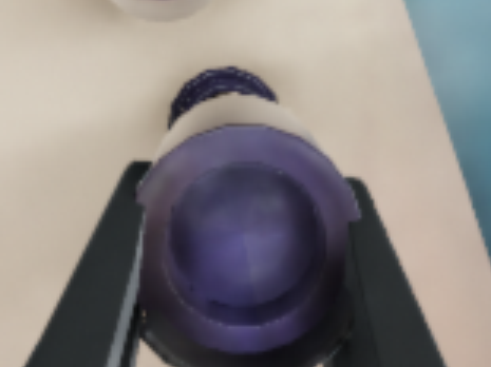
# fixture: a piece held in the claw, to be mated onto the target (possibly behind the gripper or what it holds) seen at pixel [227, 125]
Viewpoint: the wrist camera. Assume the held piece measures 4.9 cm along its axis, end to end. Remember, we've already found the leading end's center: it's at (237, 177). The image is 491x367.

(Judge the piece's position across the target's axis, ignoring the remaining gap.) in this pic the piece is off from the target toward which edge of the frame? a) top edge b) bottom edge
b

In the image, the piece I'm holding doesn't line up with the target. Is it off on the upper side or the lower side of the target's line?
lower

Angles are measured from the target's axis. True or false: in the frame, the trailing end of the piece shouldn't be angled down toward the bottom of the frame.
True

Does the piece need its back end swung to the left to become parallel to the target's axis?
no
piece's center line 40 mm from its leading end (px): (244, 238)
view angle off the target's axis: 5°
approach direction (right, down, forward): [-0.10, 0.12, 0.99]
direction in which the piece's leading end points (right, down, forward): [-0.04, 0.03, 1.00]
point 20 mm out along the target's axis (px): (235, 130)
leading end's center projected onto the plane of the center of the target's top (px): (229, 166)
